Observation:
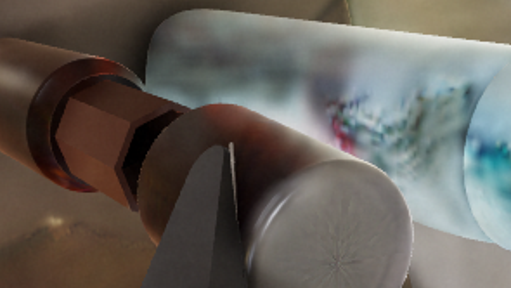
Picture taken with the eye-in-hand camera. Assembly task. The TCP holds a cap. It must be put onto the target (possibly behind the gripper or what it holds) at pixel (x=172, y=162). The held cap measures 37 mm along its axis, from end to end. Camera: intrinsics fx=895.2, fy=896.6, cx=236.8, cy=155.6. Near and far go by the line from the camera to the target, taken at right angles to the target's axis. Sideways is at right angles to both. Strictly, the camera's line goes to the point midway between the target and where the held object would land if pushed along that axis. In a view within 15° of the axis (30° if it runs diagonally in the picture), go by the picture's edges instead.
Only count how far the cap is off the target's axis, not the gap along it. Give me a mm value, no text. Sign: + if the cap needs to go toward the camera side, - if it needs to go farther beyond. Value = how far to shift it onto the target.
-2.5

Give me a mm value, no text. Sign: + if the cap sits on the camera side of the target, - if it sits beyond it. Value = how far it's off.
2.5

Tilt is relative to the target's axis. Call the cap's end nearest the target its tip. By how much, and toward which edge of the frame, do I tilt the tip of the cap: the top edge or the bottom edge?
4° toward the bottom edge

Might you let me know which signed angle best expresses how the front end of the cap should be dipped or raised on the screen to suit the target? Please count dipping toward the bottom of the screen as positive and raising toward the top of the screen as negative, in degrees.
+4°

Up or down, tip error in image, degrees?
Up 4°
